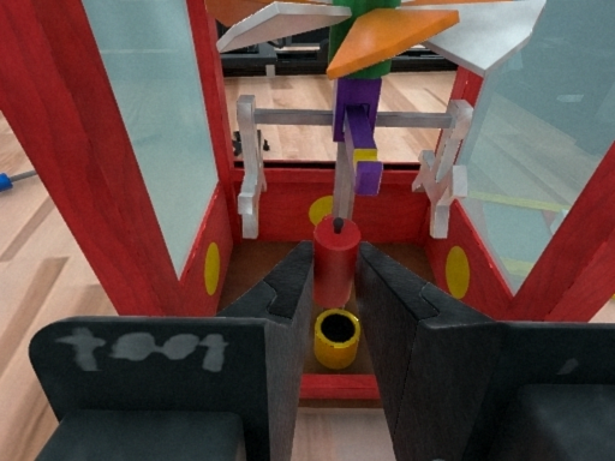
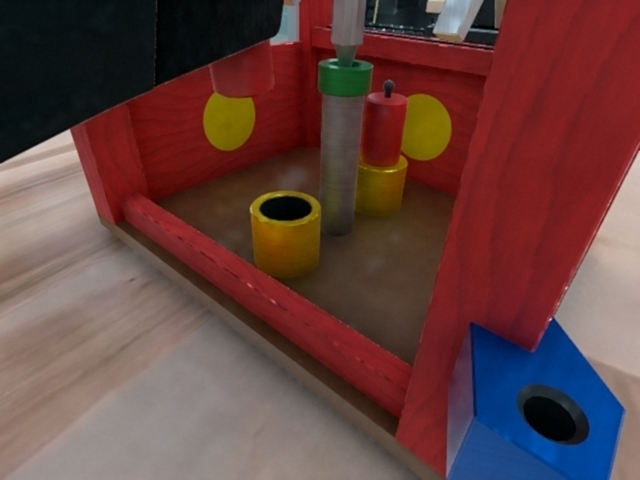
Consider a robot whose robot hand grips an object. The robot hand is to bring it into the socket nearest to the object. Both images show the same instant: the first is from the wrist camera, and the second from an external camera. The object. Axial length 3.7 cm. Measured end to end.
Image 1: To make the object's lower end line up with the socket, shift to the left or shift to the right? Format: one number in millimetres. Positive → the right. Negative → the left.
4
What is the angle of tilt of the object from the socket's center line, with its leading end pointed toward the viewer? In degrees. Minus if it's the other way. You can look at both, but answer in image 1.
-5
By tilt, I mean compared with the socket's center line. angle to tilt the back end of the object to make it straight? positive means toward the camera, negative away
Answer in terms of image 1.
-5°
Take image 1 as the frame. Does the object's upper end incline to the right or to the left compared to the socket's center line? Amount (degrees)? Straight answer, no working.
Right, 1°
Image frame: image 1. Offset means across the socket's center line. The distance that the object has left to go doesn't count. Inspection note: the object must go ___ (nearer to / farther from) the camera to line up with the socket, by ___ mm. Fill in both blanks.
Farther from, 8 mm
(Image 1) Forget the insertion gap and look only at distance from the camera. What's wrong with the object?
Too close to the camera.
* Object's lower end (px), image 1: (330, 293)
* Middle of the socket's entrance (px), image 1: (337, 327)
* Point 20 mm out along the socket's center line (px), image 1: (341, 298)
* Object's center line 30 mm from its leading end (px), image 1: (337, 236)
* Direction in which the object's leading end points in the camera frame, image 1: [-0.02, 0.71, 0.71]
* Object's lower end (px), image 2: (244, 89)
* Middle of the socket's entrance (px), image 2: (285, 206)
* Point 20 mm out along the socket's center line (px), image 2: (284, 138)
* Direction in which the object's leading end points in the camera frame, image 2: [0.02, 0.79, 0.62]
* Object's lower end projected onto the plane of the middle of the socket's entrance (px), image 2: (253, 209)
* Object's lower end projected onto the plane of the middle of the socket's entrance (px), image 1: (326, 341)
